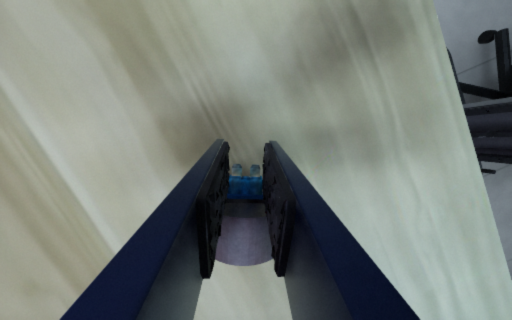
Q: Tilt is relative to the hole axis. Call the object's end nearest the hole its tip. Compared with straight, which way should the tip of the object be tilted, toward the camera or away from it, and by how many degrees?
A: Toward the camera, 14°

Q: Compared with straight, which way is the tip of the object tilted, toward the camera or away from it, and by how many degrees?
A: Away from the camera, 14°
